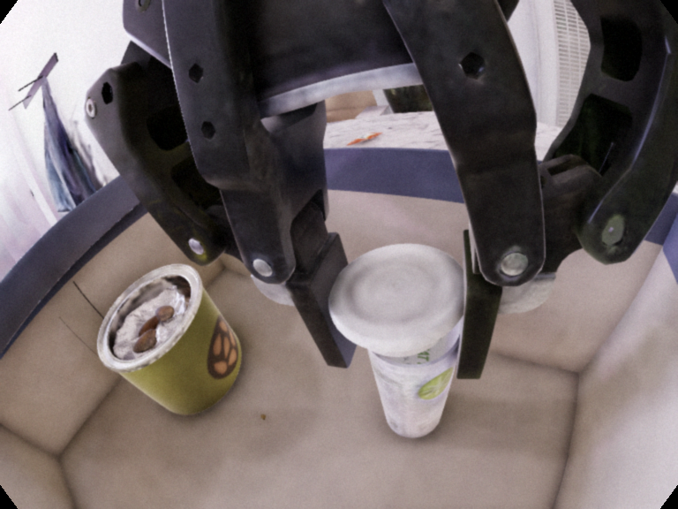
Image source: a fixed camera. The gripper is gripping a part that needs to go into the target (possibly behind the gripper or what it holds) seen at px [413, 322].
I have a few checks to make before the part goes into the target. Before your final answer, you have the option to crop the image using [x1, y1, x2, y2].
[280, 230, 490, 440]
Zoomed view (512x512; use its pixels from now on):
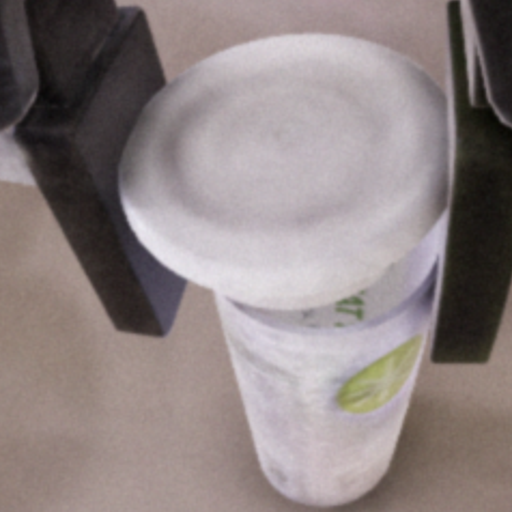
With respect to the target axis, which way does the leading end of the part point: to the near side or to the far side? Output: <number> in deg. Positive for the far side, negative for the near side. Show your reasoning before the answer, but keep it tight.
Leading end at (296, 204)
10 mm back along its center line: (286, 139)
If it were straight, that would be at (291, 142)
The difference has a component of 3.5 px to the far side
At about 7.25 px/mm, that's 3.5 / 7.25 = 0.5 mm
Its back end leans asin(0.5 / 10) = 3° that way, so its leading end points to the near side
=> -3
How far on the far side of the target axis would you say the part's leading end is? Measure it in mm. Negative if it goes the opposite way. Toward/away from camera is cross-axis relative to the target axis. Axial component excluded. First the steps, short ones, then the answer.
Leading end at (296, 204), target at (325, 224)
Gap along the axis ≈ 6.4 mm
Pushed straight in, it lands at (299, 237)
Its miss has a component of 11.0 px to the near side
Scale that way ≈ 6.83 px/mm
Offset = 11.0 / 6.83 = 1.6 mm
=> -1.6
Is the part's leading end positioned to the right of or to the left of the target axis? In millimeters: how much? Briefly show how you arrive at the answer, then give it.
Leading end at (296, 204), target at (325, 224)
Gap along the axis ≈ 6.4 mm
Pushed straight in, it lands at (299, 237)
Its miss has a component of 26.5 px left
Scale that way ≈ 8.46 px/mm
Offset = 26.5 / 8.46 = 3.1 mm
=> left, 3.1 mm
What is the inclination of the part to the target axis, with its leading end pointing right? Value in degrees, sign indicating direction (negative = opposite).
3
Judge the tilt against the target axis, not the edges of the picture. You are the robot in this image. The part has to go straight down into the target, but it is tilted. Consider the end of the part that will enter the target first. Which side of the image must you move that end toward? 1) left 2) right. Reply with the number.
1
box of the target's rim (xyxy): [210, 140, 441, 326]
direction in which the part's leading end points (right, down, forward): [0.26, 0.79, 0.56]
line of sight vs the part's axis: 41 degrees
